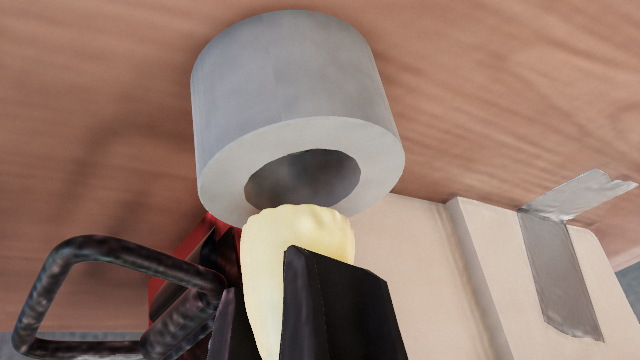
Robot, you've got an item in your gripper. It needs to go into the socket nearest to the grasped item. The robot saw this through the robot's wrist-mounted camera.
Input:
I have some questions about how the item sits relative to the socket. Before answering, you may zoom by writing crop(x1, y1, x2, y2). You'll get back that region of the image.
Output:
crop(170, 60, 410, 300)
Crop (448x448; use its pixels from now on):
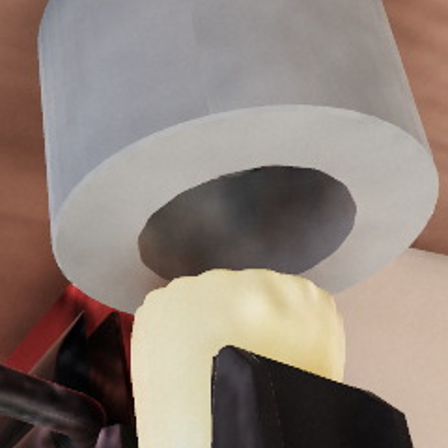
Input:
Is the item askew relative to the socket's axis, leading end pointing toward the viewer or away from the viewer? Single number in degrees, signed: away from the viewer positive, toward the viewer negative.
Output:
2
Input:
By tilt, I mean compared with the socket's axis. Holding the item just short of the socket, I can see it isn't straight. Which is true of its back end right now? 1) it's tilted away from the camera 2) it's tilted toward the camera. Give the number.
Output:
2
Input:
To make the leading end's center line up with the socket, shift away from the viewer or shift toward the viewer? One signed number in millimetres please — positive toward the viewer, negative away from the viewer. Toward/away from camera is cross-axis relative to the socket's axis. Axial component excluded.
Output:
8.8
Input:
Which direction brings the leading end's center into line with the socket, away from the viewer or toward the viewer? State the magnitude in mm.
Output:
toward, 8.8 mm
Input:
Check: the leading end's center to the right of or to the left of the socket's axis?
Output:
left
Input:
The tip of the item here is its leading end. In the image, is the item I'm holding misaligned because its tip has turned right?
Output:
Yes
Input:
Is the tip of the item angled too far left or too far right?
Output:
Too far right
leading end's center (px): (241, 317)
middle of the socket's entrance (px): (250, 232)
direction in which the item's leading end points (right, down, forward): [0.01, -0.84, 0.54]
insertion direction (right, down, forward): [-0.18, -0.84, 0.52]
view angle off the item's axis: 63 degrees
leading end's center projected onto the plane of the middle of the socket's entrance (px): (232, 266)
